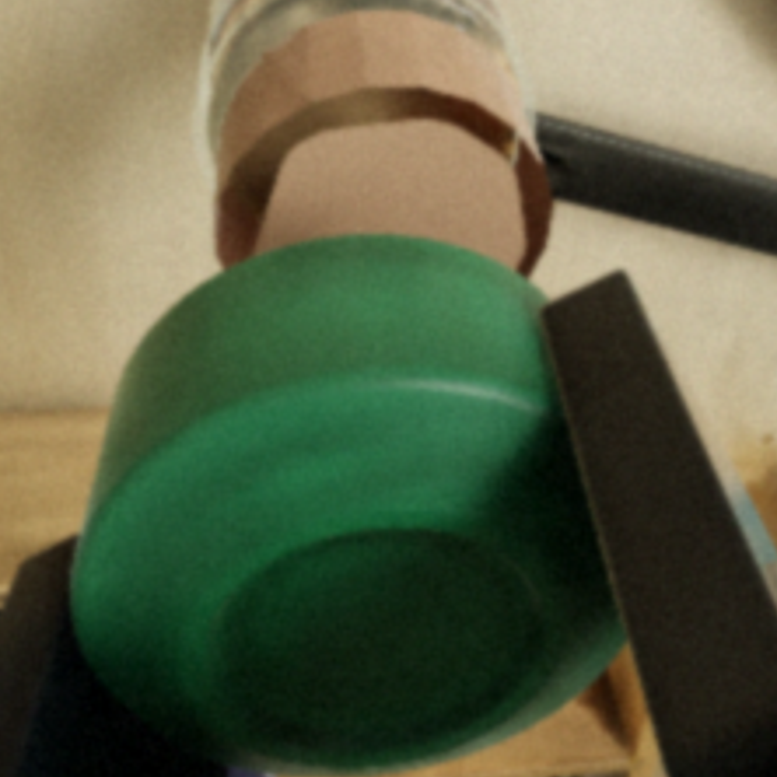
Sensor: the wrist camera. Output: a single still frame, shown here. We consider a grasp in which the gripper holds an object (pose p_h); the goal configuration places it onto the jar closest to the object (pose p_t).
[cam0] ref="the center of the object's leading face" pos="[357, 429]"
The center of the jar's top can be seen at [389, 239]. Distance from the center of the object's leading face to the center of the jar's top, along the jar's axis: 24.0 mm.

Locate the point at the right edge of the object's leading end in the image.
[593, 397]

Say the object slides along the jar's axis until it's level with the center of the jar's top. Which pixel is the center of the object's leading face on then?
[342, 242]

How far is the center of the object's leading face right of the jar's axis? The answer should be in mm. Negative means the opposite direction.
-5.0

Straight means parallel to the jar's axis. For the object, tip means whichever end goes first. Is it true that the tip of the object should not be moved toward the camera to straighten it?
No

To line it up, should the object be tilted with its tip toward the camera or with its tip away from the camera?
Tilt it 4° with its tip toward the camera.
